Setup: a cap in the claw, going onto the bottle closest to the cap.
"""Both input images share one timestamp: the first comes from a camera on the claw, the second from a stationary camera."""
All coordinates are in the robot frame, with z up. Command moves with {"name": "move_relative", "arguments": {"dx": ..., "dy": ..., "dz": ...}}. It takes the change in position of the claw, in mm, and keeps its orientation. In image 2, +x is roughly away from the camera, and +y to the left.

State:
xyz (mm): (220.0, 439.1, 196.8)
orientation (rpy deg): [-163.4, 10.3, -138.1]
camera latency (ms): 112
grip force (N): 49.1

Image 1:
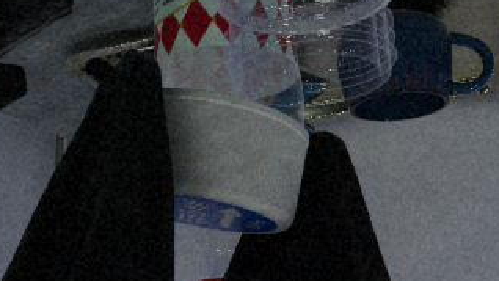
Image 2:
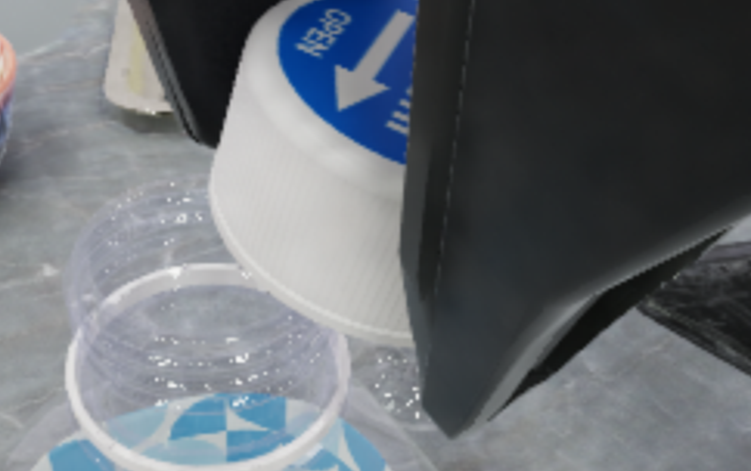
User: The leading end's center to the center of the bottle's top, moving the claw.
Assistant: {"name": "move_relative", "arguments": {"dx": -0.6, "dy": 15.2, "dz": -5.4}}
